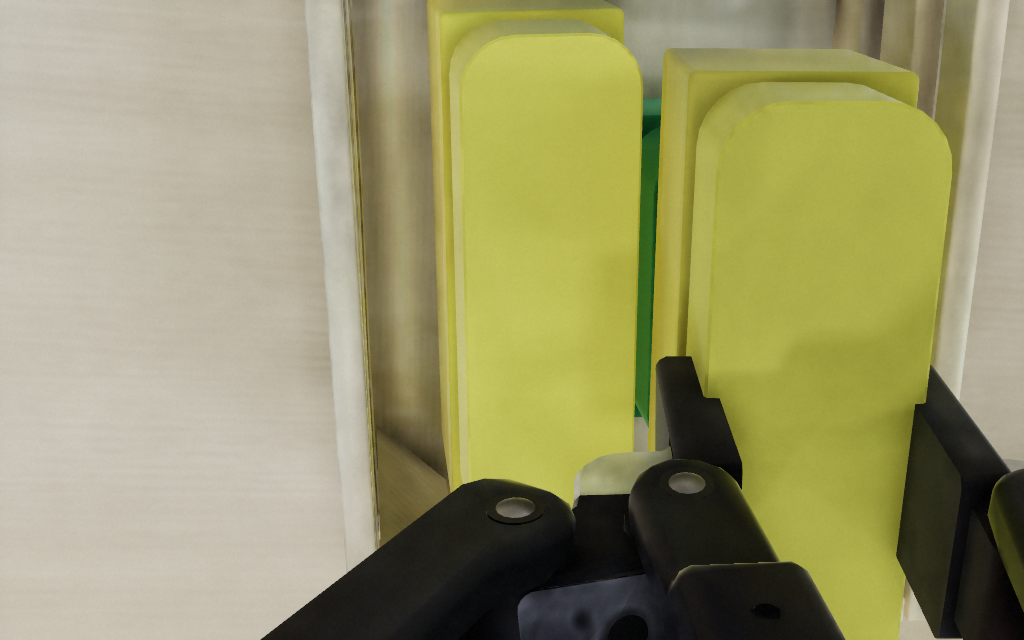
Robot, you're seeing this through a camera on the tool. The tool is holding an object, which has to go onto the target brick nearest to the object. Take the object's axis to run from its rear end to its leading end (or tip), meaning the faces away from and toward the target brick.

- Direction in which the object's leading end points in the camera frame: [0.03, -0.30, 0.95]

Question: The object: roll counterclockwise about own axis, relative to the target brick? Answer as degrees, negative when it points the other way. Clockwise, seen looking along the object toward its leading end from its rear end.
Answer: -1

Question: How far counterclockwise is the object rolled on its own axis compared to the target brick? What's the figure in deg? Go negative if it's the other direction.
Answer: -1

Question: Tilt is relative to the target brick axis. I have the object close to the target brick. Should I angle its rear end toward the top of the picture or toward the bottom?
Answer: Bottom
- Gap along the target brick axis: 7.7 mm

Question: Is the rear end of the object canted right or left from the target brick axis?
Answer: Left

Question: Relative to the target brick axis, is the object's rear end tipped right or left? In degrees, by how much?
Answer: 8° left
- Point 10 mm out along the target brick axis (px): (743, 325)

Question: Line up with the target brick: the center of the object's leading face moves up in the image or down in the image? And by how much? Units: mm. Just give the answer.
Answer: 0.2 mm up
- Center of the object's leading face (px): (740, 321)
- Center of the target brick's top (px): (727, 306)
